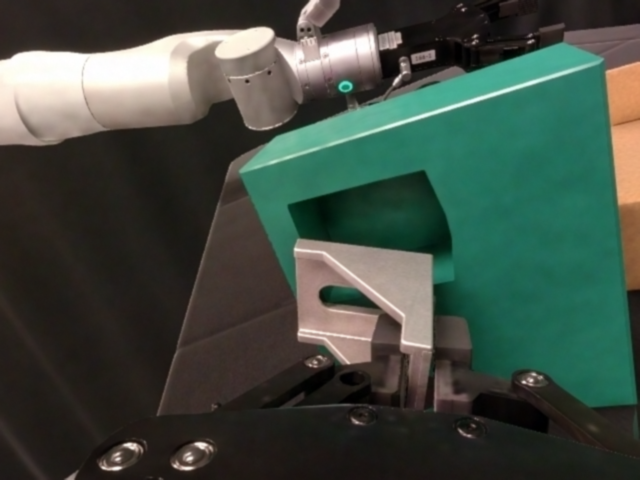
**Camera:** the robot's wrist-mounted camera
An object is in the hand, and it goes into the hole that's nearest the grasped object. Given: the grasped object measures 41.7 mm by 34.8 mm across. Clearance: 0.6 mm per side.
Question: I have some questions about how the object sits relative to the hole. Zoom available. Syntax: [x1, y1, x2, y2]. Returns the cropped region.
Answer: [230, 80, 610, 460]
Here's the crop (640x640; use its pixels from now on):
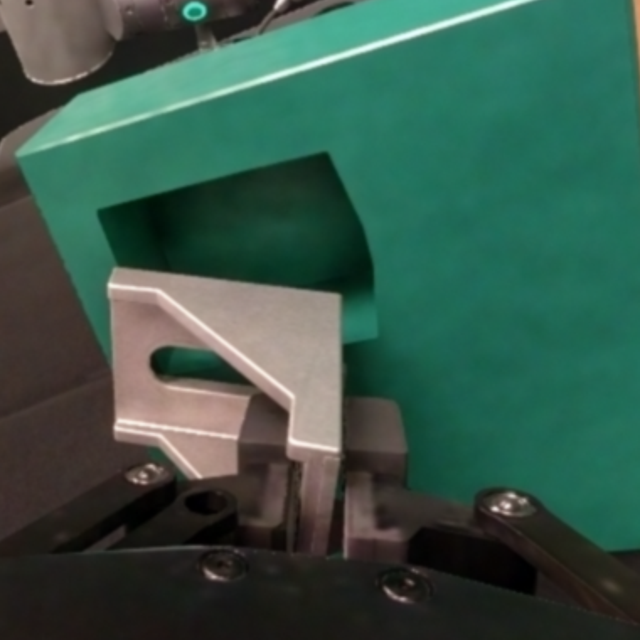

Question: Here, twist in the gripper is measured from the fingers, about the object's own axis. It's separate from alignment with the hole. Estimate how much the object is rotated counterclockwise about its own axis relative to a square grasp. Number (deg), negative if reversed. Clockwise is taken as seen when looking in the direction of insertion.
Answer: -5

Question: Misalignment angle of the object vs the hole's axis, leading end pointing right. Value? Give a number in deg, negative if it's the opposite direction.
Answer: 0

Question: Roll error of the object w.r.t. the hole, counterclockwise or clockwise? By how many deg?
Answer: clockwise, 20°

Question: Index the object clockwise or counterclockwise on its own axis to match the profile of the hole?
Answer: counterclockwise

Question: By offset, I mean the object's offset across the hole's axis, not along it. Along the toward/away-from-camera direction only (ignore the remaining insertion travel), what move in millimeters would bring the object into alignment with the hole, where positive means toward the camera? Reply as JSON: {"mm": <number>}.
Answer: {"mm": 17}

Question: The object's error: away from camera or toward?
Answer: Away from the camera.

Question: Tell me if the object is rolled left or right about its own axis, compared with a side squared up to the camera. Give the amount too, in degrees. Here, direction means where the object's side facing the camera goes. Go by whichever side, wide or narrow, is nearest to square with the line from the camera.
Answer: left, 9°
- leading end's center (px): (226, 353)
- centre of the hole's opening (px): (242, 273)
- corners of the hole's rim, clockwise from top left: (94, 210), (341, 144), (392, 336), (163, 376)
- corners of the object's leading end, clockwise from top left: (131, 324), (328, 347), (323, 383), (132, 359)
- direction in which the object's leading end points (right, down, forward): [0.22, -0.48, 0.85]
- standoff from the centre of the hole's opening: 0 mm
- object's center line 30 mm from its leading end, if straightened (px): (200, 467)
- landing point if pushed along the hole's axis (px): (226, 352)
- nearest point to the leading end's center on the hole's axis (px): (242, 274)
